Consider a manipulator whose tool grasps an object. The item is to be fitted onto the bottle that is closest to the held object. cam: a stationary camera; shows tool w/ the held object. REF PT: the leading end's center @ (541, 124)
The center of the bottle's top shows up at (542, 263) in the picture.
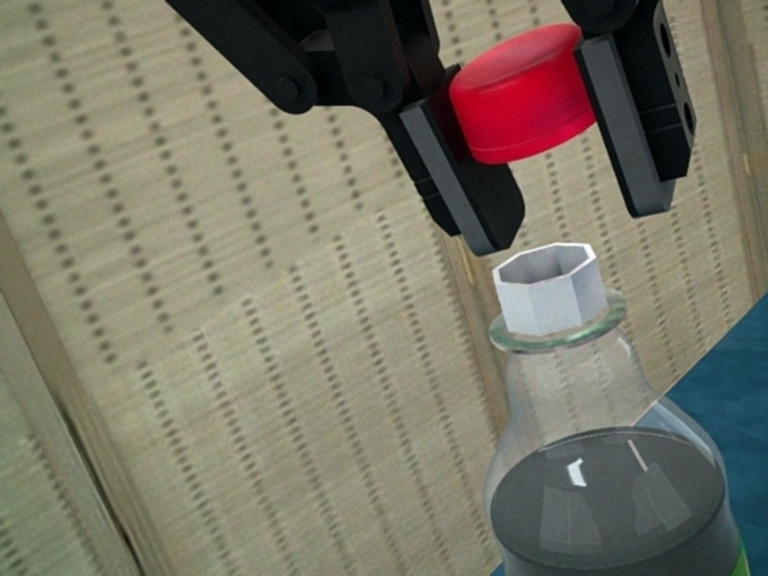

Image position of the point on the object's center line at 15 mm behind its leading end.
(514, 59)
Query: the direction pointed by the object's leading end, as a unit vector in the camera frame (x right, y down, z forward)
[0.44, 0.80, 0.40]
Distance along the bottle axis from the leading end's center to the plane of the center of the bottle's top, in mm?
34.1 mm
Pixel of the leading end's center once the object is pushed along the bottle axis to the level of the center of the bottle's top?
(579, 274)
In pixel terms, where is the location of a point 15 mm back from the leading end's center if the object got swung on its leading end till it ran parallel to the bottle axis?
(524, 53)
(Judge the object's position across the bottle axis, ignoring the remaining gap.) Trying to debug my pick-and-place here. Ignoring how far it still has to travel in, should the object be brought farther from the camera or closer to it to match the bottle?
Farther
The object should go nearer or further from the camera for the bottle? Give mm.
Further, 11.9 mm.
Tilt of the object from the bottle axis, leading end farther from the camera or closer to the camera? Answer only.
Farther
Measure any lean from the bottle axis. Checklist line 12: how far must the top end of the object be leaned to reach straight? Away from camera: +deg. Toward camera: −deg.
7°
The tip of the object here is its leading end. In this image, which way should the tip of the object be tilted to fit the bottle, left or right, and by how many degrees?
Left, 8 degrees
